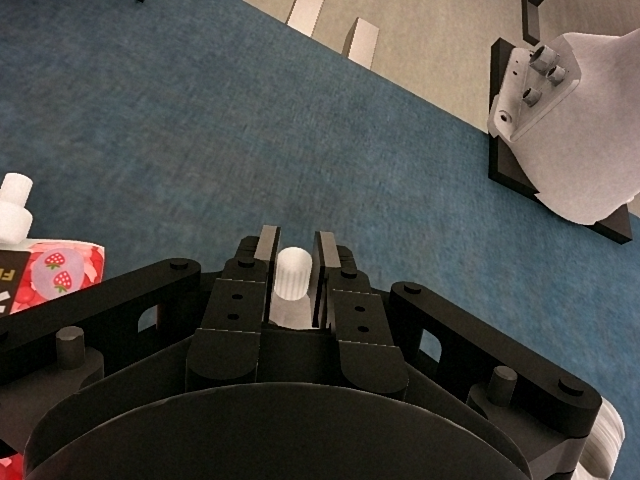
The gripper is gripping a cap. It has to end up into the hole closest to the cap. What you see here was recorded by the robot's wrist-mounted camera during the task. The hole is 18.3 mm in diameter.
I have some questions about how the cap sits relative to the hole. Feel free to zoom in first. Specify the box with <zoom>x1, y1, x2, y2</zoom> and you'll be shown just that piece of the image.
<zoom>220, 230, 360, 370</zoom>
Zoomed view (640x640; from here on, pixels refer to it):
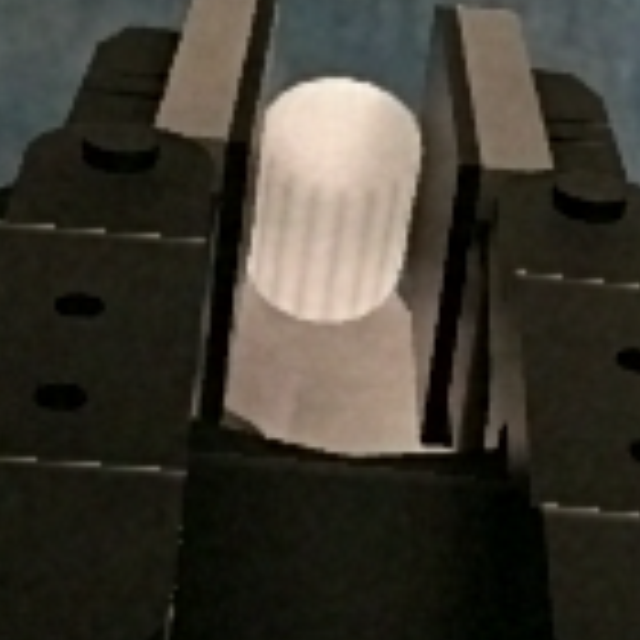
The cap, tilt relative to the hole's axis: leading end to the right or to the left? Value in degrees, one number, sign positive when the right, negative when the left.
1.3
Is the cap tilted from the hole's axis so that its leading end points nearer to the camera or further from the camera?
Further
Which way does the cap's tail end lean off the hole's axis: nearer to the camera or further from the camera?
Nearer
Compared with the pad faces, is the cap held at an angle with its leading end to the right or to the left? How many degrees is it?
Left, 0.4 degrees
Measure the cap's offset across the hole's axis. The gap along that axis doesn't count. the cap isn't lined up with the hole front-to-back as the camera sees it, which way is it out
forward, toward the camera
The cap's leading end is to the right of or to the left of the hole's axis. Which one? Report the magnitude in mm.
Right, 9 mm
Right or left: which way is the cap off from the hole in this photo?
It's off to the right.
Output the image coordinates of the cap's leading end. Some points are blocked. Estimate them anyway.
(321, 270)
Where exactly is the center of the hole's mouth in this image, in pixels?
(199, 393)
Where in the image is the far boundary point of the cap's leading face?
(329, 214)
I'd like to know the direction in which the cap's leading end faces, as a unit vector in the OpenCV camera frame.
[-0.14, 0.72, 0.68]
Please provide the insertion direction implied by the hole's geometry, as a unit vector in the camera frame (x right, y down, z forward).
[-0.17, 0.79, 0.59]
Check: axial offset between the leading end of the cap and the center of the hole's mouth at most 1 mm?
No
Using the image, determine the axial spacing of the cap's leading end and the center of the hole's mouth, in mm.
19 mm
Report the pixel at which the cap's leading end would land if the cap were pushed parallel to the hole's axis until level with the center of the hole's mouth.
(295, 417)
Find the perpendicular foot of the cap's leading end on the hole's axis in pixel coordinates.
(219, 245)
